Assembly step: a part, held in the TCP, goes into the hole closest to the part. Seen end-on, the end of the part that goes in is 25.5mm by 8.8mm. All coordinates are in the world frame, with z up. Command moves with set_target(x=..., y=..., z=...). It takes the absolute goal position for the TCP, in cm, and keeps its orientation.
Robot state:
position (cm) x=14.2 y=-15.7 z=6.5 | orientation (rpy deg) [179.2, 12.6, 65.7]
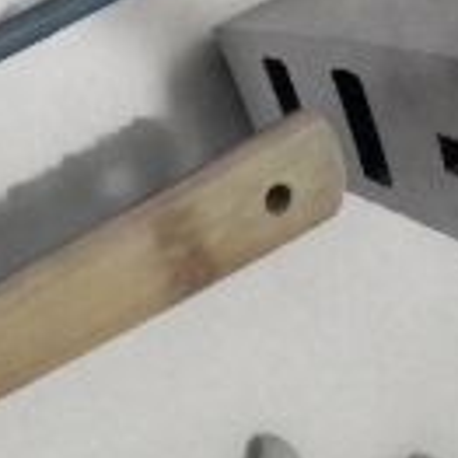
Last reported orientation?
[179.2, 12.6, 65.7]
